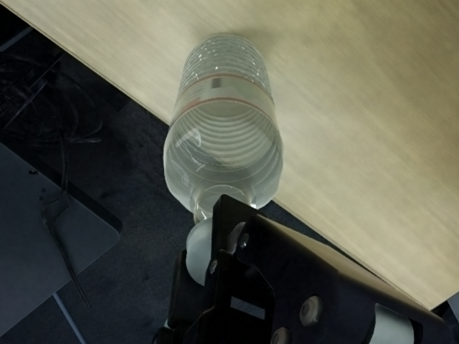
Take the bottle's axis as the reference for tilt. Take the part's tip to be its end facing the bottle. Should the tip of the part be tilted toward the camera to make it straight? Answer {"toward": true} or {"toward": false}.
{"toward": true}
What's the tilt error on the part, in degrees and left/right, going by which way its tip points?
2.8° right
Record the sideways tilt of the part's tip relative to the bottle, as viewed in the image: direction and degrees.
Right, 2.8°
